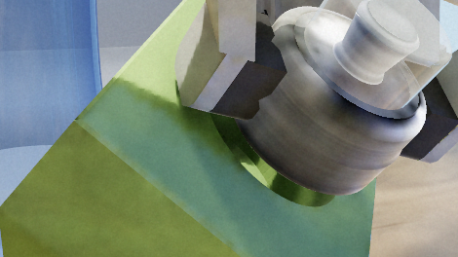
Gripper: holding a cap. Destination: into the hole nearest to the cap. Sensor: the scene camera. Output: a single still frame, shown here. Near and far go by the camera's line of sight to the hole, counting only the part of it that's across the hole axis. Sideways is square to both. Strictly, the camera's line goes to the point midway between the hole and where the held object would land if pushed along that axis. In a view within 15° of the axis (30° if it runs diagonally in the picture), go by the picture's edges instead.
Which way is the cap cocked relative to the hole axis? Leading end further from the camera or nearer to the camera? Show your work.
If it were straight, the cap would be seen about 64° from end-on
It's seen about 57° from end-on
Its back end leans 64 - 57 = 7° nearer to the camera, so its leading end points further from the camera
=> further

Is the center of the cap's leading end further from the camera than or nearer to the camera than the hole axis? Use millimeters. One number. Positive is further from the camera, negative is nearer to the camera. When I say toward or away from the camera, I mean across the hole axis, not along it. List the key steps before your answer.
Leading end at (302, 130), hole at (275, 133)
Gap along the axis ≈ 5.6 mm
Pushed straight in, it lands at (286, 144)
Its miss has a component of 1.3 px further from the camera
Scale that way ≈ 1.93 px/mm
Offset = 1.3 / 1.93 = 0.7 mm
=> 0.7

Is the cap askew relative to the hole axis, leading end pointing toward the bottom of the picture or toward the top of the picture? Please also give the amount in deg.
down, 8 degrees
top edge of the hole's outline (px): (216, 68)
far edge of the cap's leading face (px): (332, 100)
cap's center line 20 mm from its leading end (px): (350, 71)
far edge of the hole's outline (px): (302, 109)
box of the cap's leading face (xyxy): [228, 70, 371, 197]
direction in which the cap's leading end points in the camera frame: [-0.49, 0.64, 0.59]
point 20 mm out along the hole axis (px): (333, 80)
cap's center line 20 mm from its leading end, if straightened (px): (362, 76)
